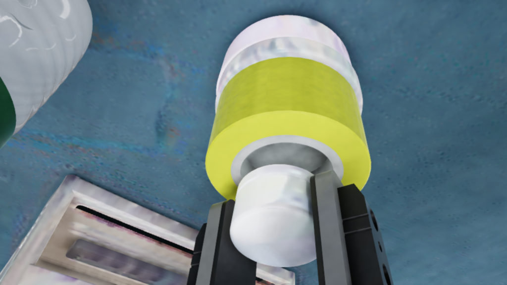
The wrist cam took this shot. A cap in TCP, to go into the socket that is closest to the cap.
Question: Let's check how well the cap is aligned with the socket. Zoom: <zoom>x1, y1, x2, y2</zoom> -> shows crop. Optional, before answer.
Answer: <zoom>180, 75, 390, 285</zoom>
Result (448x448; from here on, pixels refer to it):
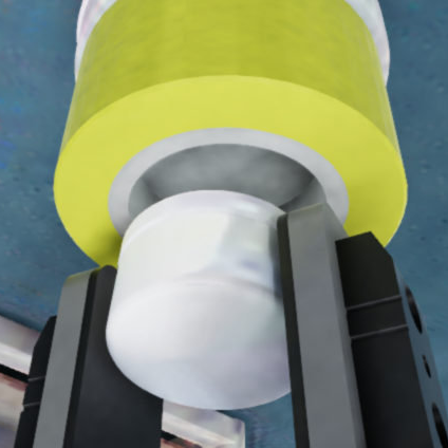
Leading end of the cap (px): [215, 254]
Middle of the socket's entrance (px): [226, 211]
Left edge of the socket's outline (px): [128, 209]
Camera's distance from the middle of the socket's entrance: 11.9 cm
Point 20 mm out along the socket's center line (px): [225, 320]
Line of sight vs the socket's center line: 50.6 degrees
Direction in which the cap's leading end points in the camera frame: [0.10, -0.64, 0.76]
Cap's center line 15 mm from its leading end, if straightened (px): [213, 338]
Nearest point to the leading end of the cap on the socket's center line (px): [225, 238]
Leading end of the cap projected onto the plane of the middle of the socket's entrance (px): [215, 228]
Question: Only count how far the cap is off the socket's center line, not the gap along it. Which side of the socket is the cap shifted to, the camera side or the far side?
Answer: The far side, 4.4 mm.
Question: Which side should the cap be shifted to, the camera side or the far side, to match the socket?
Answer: The camera side, 4.4 mm.
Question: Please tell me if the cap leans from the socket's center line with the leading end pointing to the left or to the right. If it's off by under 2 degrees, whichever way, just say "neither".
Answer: neither
